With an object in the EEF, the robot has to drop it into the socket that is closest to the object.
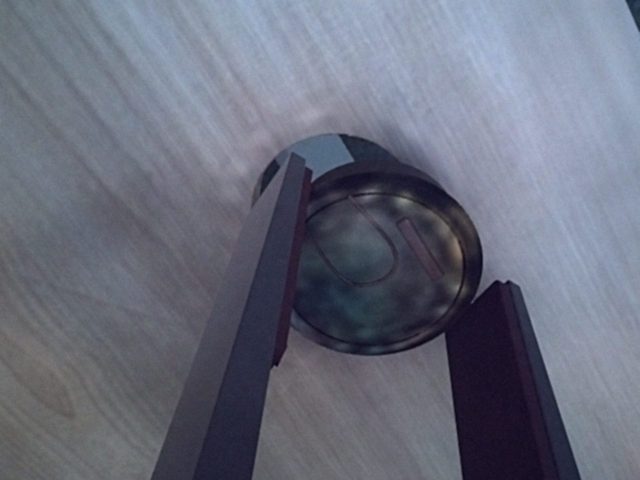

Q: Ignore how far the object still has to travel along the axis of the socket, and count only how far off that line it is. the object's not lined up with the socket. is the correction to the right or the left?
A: to the left

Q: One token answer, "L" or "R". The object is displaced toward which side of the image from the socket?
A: R

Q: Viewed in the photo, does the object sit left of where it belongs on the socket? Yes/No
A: No

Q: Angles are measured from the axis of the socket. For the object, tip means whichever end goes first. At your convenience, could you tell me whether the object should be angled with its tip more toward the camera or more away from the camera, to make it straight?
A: Away

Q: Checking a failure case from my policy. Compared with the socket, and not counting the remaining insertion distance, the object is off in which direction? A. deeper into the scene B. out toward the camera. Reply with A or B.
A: B

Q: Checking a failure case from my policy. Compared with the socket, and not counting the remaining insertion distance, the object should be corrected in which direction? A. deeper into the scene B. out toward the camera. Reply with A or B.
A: A

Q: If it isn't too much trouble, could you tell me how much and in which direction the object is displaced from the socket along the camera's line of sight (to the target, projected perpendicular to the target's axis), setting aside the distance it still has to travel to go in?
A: 1.0 mm toward the camera

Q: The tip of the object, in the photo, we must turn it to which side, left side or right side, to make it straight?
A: right

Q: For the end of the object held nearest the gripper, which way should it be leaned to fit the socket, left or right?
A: left
